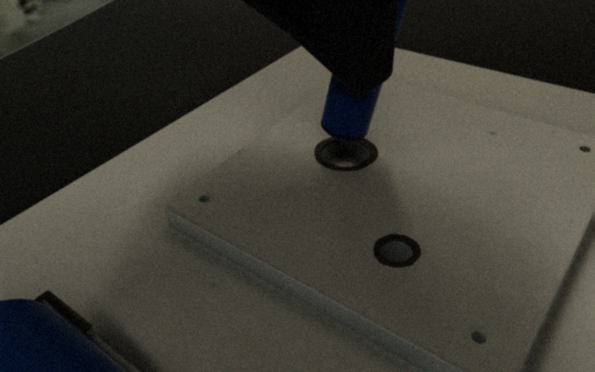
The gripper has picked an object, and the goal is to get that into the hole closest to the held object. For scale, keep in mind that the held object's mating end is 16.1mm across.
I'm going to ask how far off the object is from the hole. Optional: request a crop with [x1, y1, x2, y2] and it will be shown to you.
[300, 90, 410, 200]
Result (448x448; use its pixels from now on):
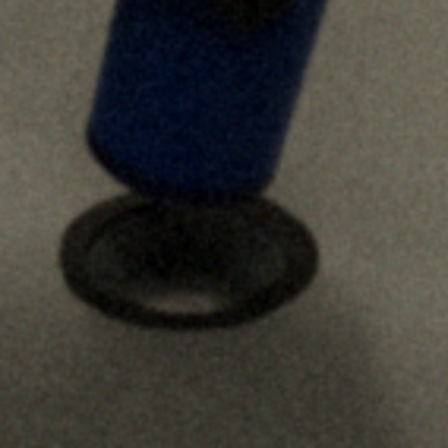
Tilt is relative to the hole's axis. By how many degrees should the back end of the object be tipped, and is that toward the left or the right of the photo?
13°, toward the left.
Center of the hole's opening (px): (185, 253)
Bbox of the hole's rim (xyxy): [85, 198, 285, 313]
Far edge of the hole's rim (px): (184, 198)
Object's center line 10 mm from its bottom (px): (207, 51)
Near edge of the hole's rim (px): (185, 313)
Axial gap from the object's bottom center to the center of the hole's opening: 10 mm
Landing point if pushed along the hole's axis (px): (179, 253)
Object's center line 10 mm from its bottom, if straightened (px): (179, 47)
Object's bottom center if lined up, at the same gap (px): (185, 154)
